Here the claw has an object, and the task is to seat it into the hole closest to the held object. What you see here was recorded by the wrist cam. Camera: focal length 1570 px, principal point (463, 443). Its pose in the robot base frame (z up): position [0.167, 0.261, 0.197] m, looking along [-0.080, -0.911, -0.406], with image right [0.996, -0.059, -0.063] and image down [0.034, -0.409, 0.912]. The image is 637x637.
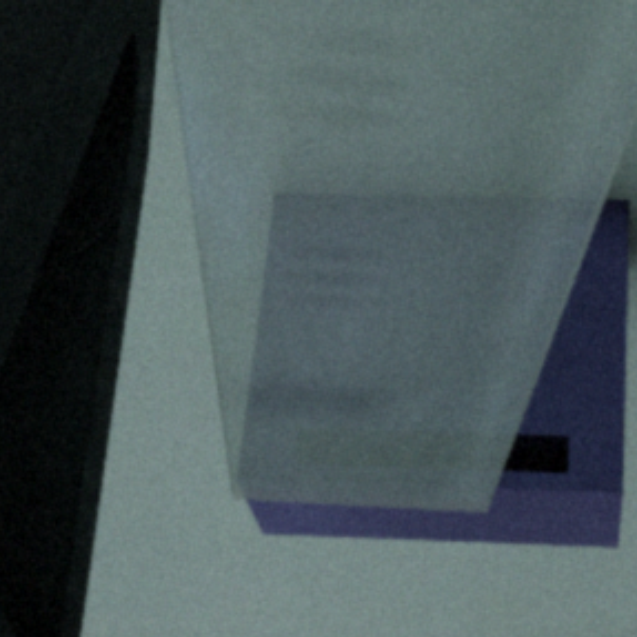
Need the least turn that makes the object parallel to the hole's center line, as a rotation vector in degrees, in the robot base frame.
[-4, 0, 9]
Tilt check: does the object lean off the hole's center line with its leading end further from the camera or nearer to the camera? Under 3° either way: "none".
Further
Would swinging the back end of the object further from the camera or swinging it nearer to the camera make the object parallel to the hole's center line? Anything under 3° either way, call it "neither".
Further
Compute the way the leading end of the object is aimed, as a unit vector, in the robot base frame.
[-0.16, -0.98, -0.07]
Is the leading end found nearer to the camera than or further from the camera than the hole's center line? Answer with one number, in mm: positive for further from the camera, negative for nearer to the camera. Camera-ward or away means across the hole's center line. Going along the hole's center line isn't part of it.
-8.7
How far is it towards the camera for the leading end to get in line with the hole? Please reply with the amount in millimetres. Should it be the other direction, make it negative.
-8.7
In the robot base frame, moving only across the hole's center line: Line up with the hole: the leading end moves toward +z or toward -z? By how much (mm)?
-z, 12.5 mm
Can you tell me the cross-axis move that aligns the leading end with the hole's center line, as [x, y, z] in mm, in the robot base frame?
[10.6, 0.0, -12.5]
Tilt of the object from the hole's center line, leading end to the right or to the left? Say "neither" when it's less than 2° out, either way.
Left
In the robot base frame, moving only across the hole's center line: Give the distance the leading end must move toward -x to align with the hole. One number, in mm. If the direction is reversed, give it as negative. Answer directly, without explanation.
-10.6
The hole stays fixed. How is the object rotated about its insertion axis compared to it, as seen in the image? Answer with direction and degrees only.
counterclockwise 2 degrees
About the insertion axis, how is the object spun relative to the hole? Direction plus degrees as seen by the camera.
CCW 2°
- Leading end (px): (361, 500)
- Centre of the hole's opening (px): (431, 450)
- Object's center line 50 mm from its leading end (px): (373, 393)
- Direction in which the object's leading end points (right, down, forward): [-0.10, 0.33, 0.94]
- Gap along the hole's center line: 6.2 mm
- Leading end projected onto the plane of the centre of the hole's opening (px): (365, 513)
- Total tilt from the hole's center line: 10°
